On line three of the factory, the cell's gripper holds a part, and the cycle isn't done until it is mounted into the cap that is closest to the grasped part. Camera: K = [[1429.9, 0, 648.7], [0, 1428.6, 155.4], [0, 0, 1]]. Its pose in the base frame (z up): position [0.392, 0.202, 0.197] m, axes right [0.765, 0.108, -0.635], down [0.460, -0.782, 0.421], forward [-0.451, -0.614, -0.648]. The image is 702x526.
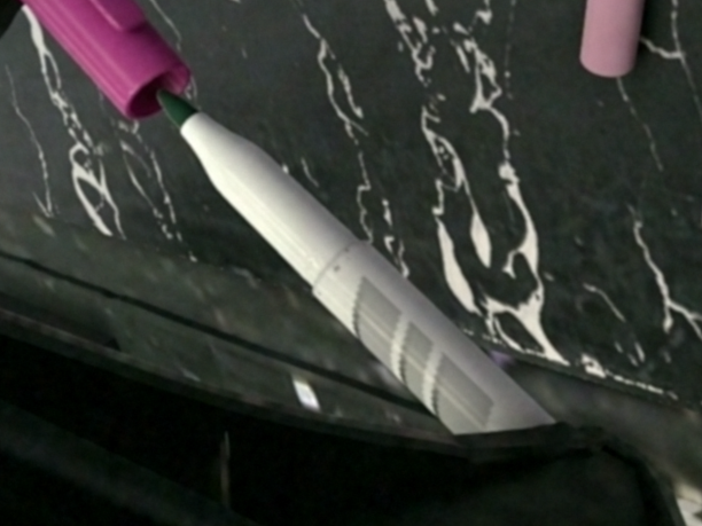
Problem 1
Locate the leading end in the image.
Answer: (159, 90)

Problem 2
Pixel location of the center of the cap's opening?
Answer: (158, 93)

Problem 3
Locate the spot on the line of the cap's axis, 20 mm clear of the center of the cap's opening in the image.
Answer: (249, 195)

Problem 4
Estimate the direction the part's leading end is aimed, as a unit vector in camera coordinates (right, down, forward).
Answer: [-0.73, -0.66, 0.17]

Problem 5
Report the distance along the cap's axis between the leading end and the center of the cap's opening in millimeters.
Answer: 0.2 mm

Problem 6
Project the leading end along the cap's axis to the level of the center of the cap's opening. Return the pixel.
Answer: (158, 89)

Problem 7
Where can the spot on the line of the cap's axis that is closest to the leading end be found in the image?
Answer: (159, 94)

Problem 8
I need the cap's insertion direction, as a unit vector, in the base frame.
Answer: [-0.93, 0.36, 0.01]

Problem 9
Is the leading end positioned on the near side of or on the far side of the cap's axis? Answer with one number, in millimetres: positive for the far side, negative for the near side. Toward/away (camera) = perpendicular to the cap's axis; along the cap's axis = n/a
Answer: -1.0

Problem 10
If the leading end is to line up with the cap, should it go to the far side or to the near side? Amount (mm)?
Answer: 1.0 mm to the far side

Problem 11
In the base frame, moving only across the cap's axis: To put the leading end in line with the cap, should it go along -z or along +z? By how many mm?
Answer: 0.2 mm -z

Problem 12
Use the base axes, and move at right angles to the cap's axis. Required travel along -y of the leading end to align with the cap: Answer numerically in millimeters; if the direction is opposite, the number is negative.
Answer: +0.9

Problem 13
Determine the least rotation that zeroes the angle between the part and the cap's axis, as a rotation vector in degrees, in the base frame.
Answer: [-1, -3, -2]

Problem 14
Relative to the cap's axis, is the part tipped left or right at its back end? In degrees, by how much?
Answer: 4° right

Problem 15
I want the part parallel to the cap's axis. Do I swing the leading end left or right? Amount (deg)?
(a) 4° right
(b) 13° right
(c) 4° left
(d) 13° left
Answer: a

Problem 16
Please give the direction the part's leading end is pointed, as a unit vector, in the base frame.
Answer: [-0.94, 0.33, 0.07]
